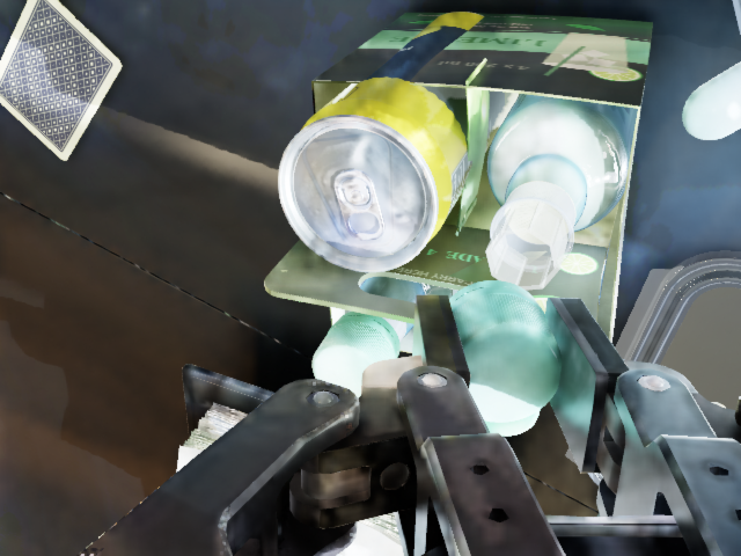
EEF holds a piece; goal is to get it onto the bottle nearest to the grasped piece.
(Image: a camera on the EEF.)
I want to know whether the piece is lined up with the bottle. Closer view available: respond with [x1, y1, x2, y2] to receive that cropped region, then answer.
[380, 150, 680, 450]
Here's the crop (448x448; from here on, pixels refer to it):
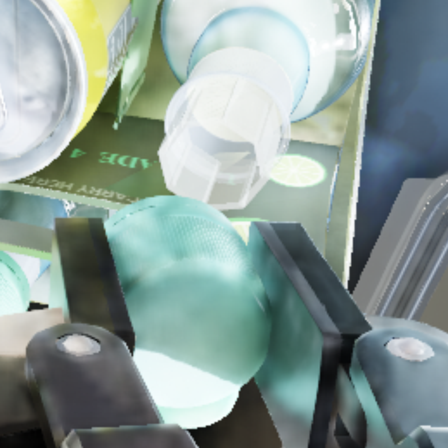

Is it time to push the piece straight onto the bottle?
Not yet. Swing the piece's back end 18° to the left and 11° away from the viewer, pivoting on its leading end. Move the piece 1.7 mm to the right and 2.4 mm away from the viewer. Then slide it straight on.
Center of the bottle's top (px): (212, 165)
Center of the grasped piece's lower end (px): (163, 266)
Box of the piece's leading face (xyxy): [84, 194, 243, 333]
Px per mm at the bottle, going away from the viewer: 4.7
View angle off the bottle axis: 31°
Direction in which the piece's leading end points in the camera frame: [-0.01, -0.42, 0.91]
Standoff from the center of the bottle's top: 38.4 mm
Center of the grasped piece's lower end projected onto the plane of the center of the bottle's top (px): (207, 151)
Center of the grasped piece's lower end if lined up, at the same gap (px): (169, 281)
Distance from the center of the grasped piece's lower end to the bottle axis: 2.9 mm
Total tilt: 22°
